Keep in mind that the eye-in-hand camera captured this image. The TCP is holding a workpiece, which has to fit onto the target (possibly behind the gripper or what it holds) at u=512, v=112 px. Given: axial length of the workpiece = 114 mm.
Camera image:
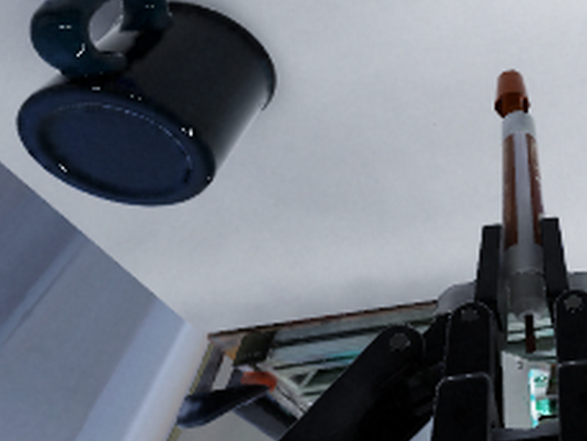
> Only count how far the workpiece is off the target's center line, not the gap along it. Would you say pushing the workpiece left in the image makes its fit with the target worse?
No

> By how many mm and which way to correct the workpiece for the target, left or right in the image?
2.4 mm left

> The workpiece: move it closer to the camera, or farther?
Closer

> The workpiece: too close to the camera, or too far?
Too far

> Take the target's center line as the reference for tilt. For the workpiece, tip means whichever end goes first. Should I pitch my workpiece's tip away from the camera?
No.

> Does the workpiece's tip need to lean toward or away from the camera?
It needs to lean toward the camera.
